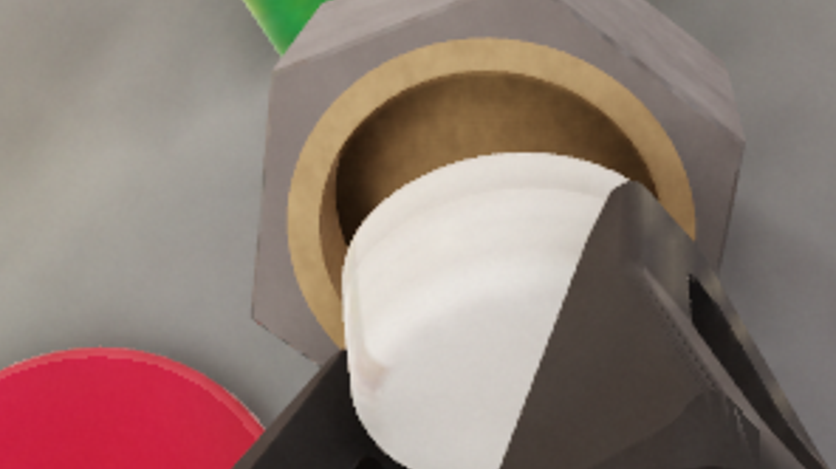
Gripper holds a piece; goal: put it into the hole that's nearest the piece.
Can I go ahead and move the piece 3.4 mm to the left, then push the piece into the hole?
No. Swing the piece's back end 12 degrees to the left and 21 degrees toward the viewer, pivoting on its leading end. Then make that move, and push it straight in.
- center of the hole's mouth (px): (490, 234)
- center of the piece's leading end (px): (510, 268)
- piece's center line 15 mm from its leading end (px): (521, 361)
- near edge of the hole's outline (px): (517, 72)
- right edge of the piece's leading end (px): (672, 272)
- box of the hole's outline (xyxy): [319, 71, 661, 386]
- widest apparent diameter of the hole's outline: 345 px
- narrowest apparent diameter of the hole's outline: 313 px
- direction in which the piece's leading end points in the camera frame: [-0.09, -0.66, 0.74]
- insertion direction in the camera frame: [0.05, -0.32, 0.94]
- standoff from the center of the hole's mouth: 10.8 mm
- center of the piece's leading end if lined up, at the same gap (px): (483, 268)
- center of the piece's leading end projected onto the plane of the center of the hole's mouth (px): (515, 234)
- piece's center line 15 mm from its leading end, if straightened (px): (502, 322)
